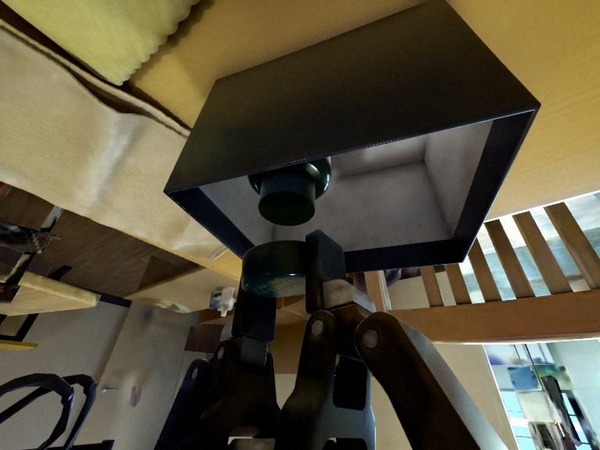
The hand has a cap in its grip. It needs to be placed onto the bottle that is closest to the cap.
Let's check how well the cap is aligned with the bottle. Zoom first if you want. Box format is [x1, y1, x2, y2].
[220, 170, 360, 310]
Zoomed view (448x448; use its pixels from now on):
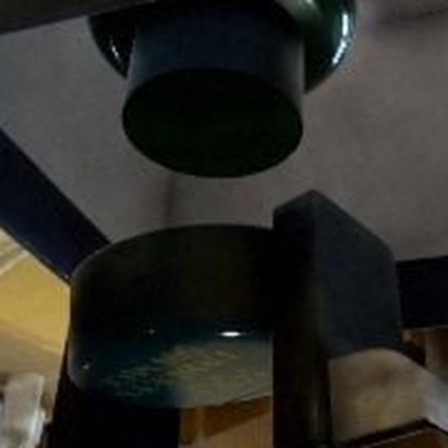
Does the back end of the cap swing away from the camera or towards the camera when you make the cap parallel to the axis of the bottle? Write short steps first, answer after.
If it were straight, the cap would be seen about 64° from end-on
It's seen about 68° from end-on
Its back end leans 68 - 64 = 4° away from the camera, so its leading end points towards the camera
So: towards
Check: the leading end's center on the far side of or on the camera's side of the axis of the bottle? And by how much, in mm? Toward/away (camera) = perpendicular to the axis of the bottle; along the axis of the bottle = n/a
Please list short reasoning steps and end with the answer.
Leading end at (198, 277), bottle at (212, 128)
Gap along the axis ≈ 25.4 mm
Pushed straight on, it lands at (209, 146)
Its miss has a component of 18.5 px away from the camera
Scale that way ≈ 3.46 px/mm
Offset = 18.5 / 3.46 = 5.3 mm
So: 5.3 mm to the far side
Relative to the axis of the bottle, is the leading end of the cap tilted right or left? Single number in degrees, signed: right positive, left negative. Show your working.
Leading end at (198, 277)
10 mm back along its center line: (203, 339)
If it were straight, that would be at (193, 337)
The difference has a component of 10.0 px right
At about 6.67 px/mm, that's 10.0 / 6.67 = 1.5 mm
Its back end leans asin(1.5 / 10) = 9° that way, so its leading end points left
So: -9
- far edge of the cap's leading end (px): (194, 320)
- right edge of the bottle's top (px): (303, 136)
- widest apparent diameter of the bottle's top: 183 px
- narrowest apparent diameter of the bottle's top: 110 px
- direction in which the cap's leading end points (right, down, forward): [-0.11, -0.86, 0.49]
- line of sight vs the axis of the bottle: 53°
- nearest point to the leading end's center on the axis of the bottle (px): (201, 261)
